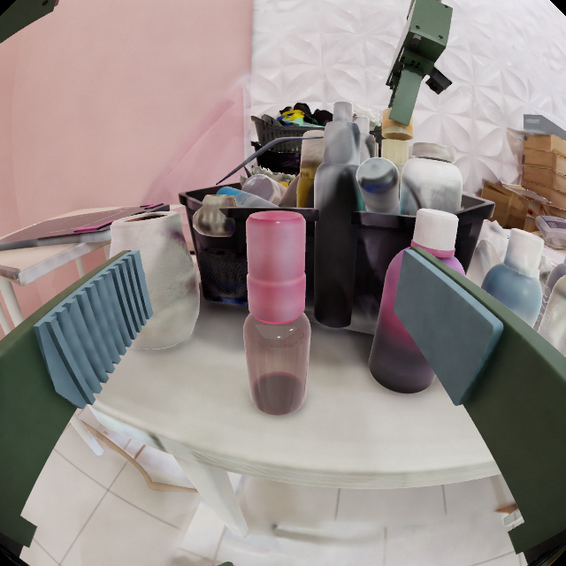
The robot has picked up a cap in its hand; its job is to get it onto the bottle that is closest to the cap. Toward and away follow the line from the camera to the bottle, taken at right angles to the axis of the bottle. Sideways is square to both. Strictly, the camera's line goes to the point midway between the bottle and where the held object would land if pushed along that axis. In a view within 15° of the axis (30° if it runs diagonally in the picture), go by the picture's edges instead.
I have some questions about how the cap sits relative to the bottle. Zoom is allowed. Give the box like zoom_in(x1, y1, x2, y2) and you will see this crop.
zoom_in(340, 70, 440, 170)
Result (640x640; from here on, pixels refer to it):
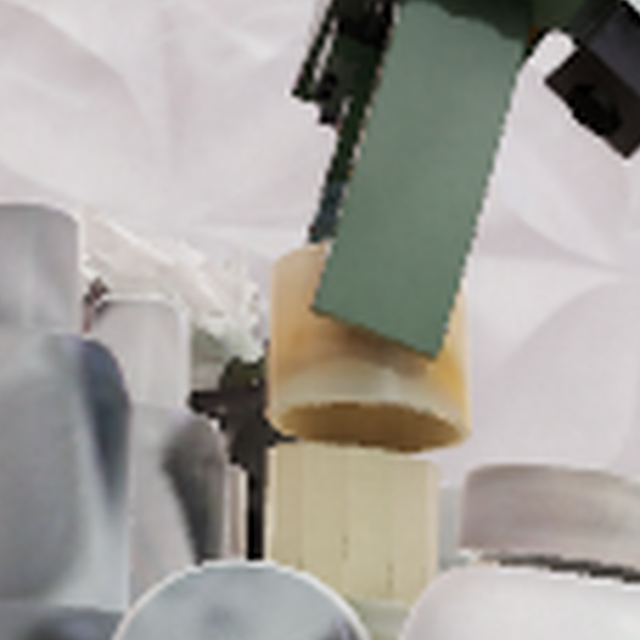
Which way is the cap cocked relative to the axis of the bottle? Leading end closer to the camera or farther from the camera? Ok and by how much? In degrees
7° closer
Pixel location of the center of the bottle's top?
[354, 456]
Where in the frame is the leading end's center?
[369, 428]
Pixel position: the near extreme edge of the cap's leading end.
[370, 400]
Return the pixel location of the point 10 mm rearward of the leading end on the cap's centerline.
[369, 379]
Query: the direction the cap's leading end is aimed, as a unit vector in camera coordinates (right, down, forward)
[-0.03, 0.95, 0.30]
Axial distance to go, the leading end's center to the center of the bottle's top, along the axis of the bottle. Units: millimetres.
5.4 mm
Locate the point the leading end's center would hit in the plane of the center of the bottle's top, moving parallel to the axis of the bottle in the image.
[368, 455]
